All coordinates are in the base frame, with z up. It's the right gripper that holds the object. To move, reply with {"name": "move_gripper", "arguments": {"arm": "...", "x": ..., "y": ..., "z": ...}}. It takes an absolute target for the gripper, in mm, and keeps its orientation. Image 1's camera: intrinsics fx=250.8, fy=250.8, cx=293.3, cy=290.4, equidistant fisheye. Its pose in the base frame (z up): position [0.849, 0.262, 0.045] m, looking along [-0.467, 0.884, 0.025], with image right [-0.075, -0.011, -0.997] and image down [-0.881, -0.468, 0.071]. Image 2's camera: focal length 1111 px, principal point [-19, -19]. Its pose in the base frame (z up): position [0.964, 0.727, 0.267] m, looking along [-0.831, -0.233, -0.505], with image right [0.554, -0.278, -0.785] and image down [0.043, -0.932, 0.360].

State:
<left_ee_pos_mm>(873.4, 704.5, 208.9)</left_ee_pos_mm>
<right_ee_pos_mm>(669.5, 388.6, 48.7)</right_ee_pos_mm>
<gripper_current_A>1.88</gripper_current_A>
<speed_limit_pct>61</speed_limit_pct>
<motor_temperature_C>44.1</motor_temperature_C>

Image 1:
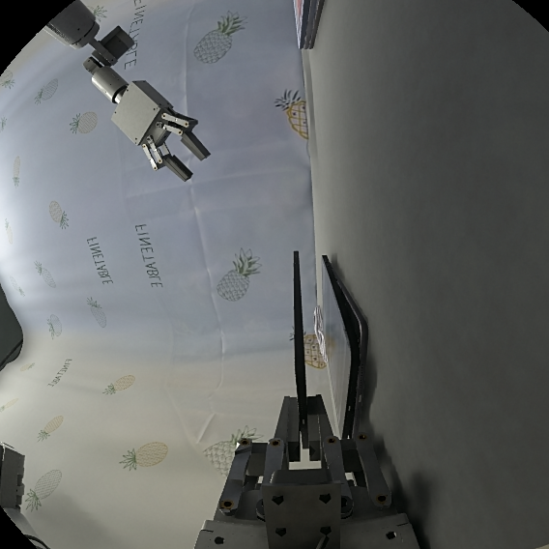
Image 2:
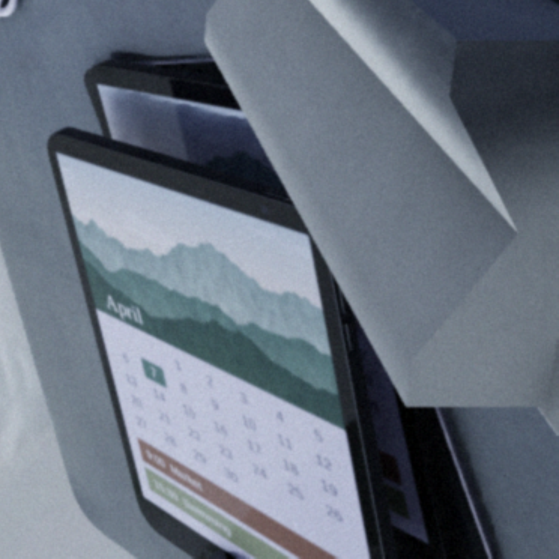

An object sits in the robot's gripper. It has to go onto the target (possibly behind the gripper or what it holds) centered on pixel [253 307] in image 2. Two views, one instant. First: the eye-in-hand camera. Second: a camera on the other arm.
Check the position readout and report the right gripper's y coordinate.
388.6 mm
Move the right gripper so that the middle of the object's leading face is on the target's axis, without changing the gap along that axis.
{"name": "move_gripper", "arguments": {"arm": "right", "x": 659.5, "y": 401.7, "z": 48.7}}
